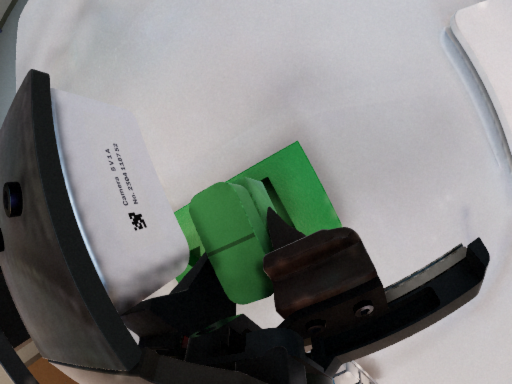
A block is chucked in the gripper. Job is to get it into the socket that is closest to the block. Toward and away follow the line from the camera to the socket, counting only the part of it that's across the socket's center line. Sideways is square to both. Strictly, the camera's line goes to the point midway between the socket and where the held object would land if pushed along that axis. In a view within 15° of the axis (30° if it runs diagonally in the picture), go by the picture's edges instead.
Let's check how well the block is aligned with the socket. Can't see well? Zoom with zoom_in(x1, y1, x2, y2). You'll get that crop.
zoom_in(200, 130, 370, 300)
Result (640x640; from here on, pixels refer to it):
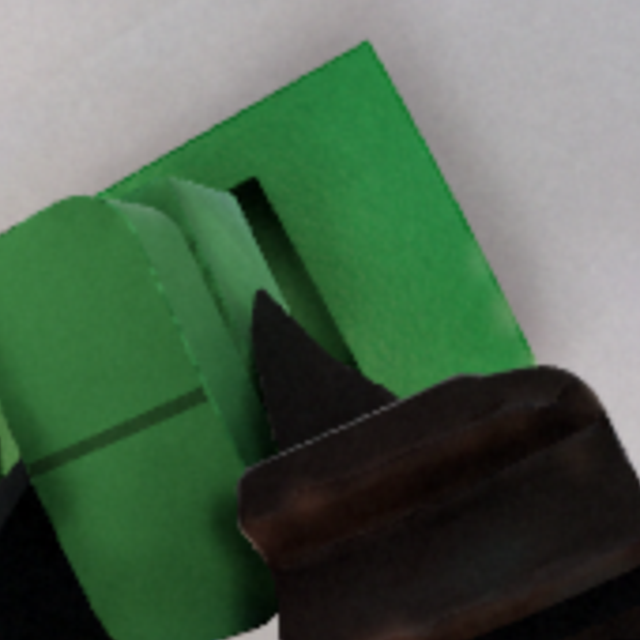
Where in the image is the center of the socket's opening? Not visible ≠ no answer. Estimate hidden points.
[261, 347]
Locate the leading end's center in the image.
[231, 379]
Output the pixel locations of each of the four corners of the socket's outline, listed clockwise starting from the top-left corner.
[121, 248], [255, 174], [400, 444], [266, 504]
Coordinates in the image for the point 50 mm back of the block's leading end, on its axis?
[133, 425]
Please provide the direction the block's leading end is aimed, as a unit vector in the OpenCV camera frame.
[0.28, 0.04, 0.96]
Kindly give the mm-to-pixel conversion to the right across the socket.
4.9
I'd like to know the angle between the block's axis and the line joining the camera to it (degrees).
17°
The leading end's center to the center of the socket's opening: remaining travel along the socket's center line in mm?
Hard to tell from this far: about 8 to 28 mm. A closer look would help.
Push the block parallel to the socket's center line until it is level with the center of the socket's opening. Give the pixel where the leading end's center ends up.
[247, 353]
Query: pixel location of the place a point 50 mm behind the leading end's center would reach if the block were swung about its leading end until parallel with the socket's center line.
[163, 488]
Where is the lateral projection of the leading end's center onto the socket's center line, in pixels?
[247, 373]
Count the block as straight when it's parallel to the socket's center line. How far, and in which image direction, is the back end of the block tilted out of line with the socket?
9° to the left
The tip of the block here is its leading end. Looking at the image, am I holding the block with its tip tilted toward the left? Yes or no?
No
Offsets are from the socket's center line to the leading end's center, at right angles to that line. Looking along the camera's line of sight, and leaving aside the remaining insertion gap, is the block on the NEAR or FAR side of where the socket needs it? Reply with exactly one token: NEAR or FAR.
FAR
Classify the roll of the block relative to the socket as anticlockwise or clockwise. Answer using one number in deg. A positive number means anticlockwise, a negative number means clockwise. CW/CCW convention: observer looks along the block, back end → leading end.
-1
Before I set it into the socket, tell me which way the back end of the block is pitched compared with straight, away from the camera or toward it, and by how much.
Toward the camera by 6°
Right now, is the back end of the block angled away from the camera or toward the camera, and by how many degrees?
Toward the camera, 6 degrees
